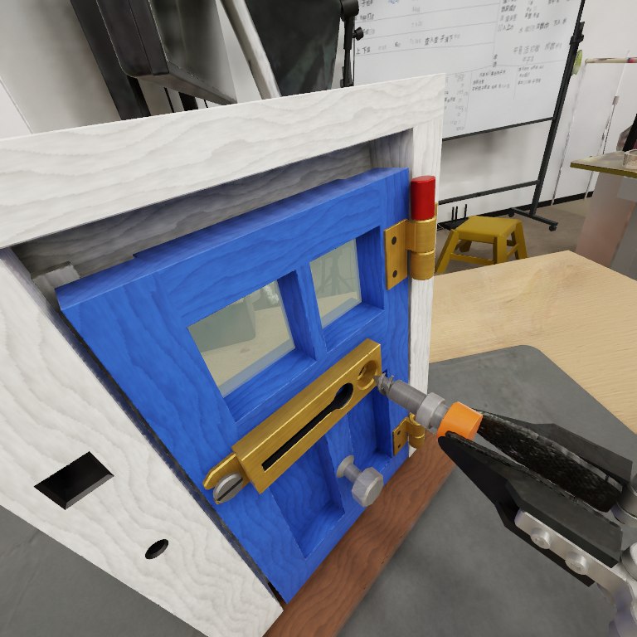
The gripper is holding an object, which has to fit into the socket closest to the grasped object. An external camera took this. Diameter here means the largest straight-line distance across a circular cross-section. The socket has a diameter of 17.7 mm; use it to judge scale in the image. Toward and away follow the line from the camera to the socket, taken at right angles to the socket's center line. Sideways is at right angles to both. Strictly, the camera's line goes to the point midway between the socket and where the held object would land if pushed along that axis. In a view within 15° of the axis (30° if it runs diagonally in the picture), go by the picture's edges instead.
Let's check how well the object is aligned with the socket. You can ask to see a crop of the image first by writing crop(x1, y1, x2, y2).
crop(340, 320, 450, 430)
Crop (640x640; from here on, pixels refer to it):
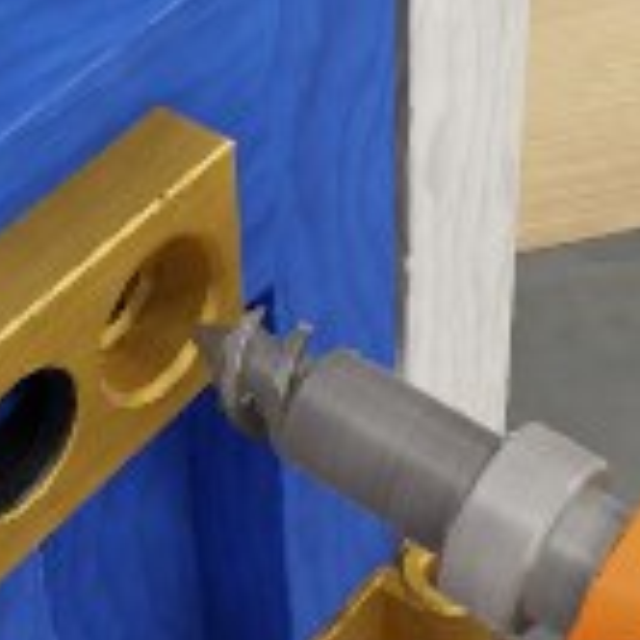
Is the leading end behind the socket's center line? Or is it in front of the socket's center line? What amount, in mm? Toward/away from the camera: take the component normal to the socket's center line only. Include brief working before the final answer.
Leading end at x=195, y=331, socket at x=160, y=317
Gap along the axis ≈ 6.5 mm
Pushed straight in, it lands at x=144, y=302
Its miss has a component of 21.5 px toward the viewer
Scale that way ≈ 4.96 px/mm
Offset = 21.5 / 4.96 = 4.3 mm
Final answer: in front, 4.3 mm
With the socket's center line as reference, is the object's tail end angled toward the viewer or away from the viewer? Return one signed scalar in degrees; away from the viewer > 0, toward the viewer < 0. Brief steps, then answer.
Leading end at x=195, y=331
30 mm back along its center line: x=473, y=499
If it were straight, that would be at x=470, y=489
The difference has a component of 8.0 px away from the viewer
At about 3.99 px/mm, that's 8.0 / 3.99 = 2.0 mm
Its tail end leans asin(2.0 / 30) = 4° that way, so its leading end points toward the viewer
Final answer: 4
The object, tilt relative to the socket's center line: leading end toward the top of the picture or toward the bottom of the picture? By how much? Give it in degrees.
up, 1°
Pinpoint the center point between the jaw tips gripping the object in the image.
x=628, y=602
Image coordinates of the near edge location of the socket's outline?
x=120, y=295
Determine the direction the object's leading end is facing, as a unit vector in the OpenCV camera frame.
[-0.70, -0.36, 0.62]
